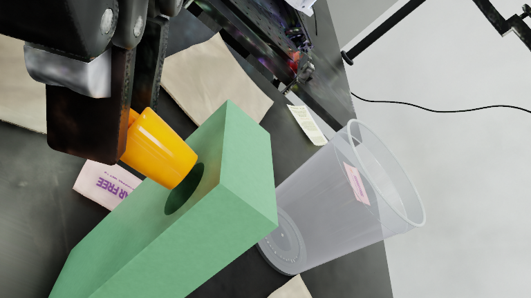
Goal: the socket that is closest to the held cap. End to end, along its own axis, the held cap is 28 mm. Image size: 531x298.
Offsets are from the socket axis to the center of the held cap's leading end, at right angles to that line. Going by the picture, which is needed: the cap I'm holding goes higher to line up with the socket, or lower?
lower
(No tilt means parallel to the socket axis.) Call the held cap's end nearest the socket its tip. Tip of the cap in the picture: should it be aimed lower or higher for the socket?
higher
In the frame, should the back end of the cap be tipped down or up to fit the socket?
down
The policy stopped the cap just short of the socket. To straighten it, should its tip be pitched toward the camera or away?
Its tip should be pitched away from the camera.
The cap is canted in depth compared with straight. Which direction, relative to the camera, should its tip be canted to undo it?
Away from the camera
